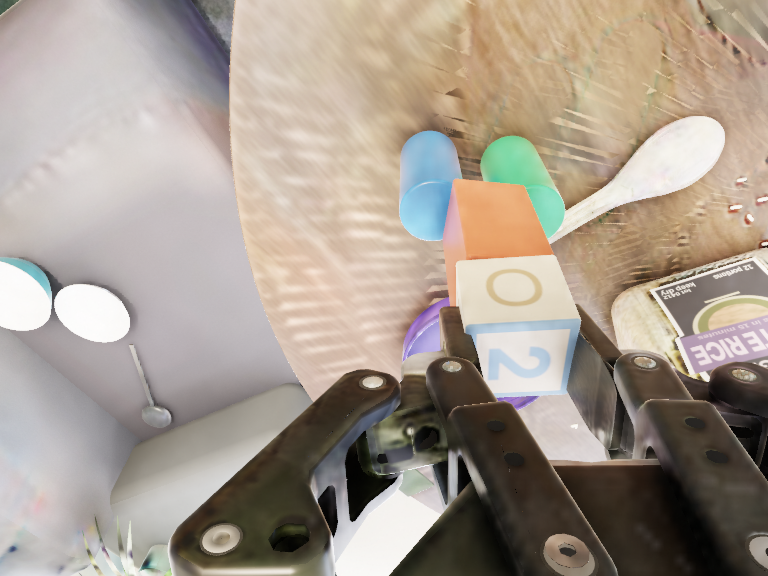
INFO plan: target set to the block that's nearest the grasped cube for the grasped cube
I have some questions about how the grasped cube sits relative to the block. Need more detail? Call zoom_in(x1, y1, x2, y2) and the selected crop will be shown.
zoom_in(410, 190, 600, 380)
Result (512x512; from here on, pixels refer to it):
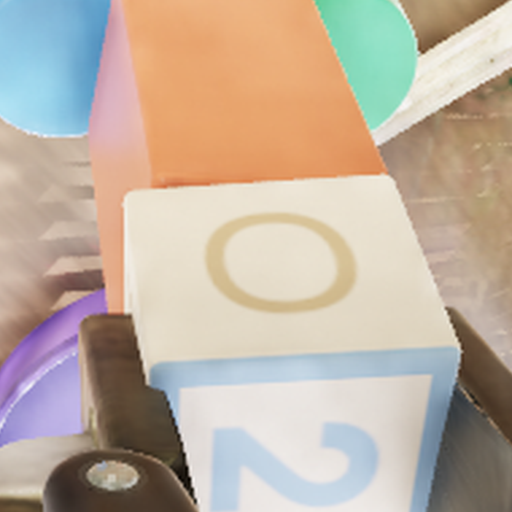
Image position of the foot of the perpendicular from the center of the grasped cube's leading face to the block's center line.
x=254, y=299
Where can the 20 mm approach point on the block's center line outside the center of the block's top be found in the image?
x=278, y=394
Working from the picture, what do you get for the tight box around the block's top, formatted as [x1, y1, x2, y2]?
[111, 173, 404, 390]
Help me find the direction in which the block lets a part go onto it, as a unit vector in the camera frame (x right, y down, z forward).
[0.03, -0.58, 0.81]
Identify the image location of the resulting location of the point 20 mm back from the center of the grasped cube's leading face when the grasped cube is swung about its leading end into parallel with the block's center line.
x=278, y=389
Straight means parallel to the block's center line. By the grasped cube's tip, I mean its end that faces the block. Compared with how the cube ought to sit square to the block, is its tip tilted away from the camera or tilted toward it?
Toward it
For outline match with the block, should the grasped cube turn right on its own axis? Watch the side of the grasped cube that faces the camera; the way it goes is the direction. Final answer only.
yes
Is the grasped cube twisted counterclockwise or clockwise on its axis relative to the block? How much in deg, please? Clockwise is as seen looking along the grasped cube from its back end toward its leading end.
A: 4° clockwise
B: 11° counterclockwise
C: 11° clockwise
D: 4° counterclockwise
B
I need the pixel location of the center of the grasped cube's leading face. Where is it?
x=250, y=280
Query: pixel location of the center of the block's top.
x=251, y=287
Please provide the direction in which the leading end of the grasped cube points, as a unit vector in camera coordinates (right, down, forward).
[0.02, -0.62, 0.78]
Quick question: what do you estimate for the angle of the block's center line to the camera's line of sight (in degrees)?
38°
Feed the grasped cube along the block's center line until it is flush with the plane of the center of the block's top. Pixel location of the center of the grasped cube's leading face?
x=247, y=269
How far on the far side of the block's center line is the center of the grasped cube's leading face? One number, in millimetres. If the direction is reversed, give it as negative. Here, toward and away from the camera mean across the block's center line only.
-2.9
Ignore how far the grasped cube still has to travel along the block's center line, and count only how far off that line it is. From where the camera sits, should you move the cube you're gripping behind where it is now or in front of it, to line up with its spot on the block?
Behind
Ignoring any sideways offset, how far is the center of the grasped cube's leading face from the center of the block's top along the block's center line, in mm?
2.4 mm
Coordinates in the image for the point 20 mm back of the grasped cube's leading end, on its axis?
x=279, y=396
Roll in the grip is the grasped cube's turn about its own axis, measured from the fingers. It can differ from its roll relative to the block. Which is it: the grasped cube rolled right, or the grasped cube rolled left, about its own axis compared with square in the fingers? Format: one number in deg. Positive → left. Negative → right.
3
